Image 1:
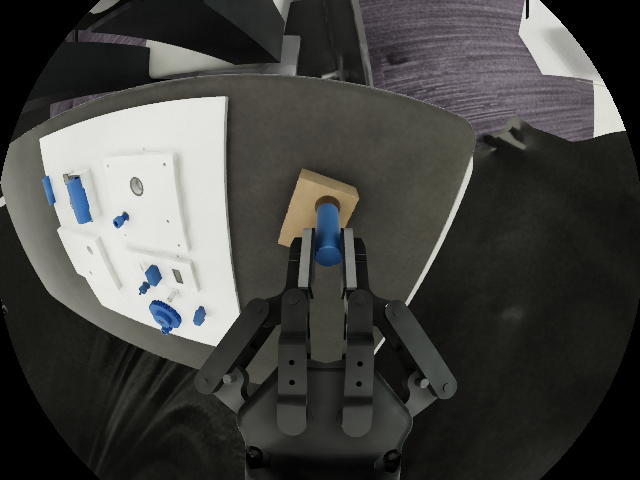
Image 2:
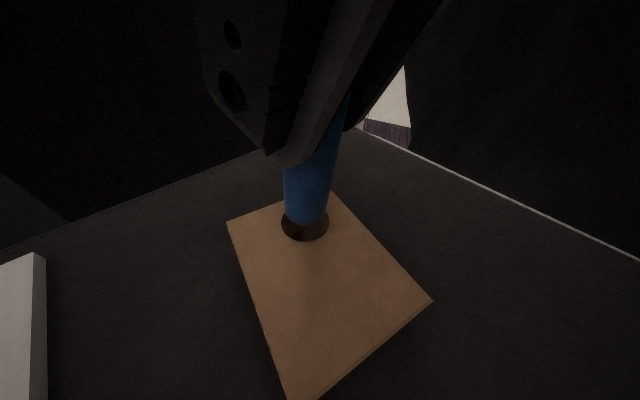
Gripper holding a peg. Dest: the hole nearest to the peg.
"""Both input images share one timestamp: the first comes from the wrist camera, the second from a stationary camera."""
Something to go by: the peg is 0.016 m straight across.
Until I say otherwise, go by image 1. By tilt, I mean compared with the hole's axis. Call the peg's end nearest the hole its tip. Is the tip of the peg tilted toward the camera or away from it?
toward

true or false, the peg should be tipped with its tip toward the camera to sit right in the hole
false

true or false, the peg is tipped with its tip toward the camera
true
